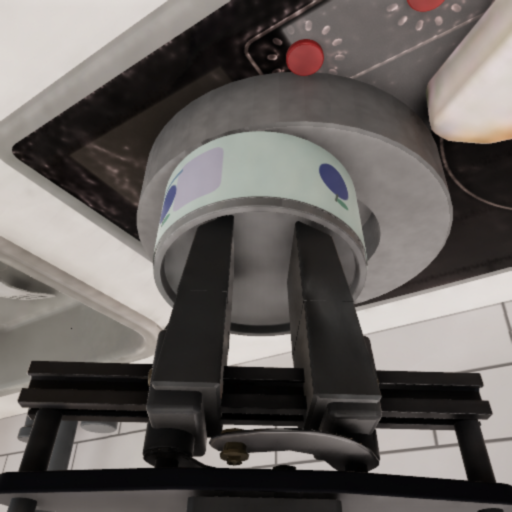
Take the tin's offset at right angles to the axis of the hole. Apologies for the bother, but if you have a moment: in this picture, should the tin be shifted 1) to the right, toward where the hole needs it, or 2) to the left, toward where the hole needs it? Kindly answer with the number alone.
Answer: 1
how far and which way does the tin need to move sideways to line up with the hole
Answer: 11 mm right
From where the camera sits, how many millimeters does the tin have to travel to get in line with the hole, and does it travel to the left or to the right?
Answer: 11 mm, to the right
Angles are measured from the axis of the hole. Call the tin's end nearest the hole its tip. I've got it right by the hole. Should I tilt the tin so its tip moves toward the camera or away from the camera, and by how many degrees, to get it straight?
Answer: Tip toward the camera, 6.0°
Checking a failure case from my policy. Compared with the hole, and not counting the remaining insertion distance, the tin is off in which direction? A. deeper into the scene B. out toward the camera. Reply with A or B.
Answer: B
